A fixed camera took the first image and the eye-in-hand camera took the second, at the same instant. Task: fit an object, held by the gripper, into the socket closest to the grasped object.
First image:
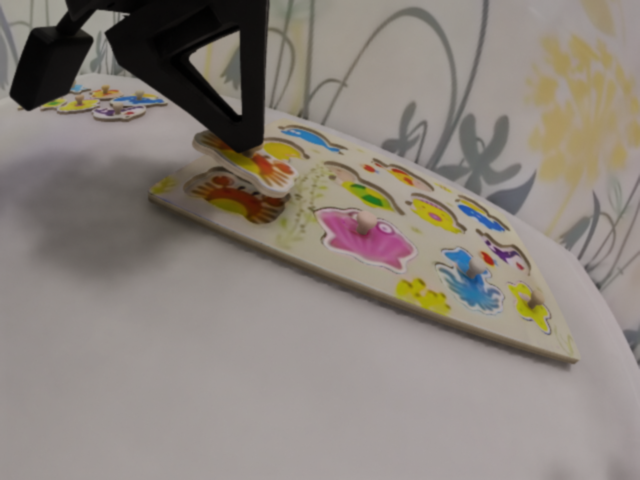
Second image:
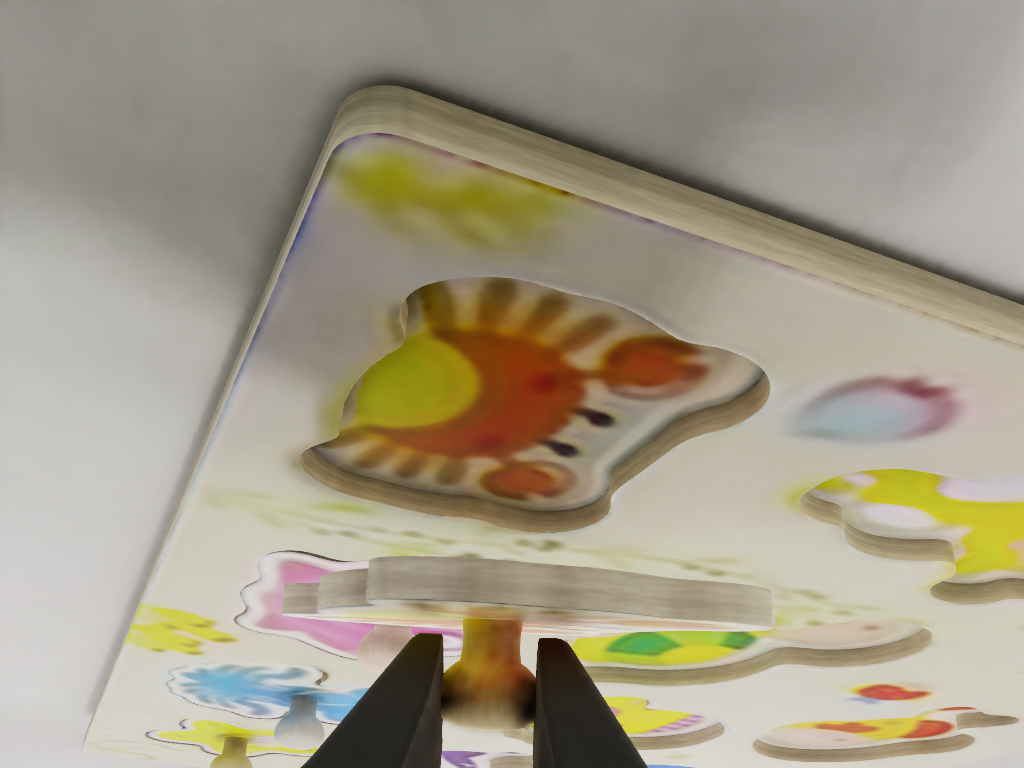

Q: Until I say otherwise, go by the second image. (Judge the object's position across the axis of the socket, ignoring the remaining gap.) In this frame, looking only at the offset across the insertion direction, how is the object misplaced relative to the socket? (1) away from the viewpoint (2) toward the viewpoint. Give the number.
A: 1
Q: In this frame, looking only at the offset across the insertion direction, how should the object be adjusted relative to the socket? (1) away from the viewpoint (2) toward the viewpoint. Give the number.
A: 2
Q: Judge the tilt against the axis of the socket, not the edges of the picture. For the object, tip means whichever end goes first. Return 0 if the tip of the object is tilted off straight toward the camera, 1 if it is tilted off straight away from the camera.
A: 0
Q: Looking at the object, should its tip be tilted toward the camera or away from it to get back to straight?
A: away
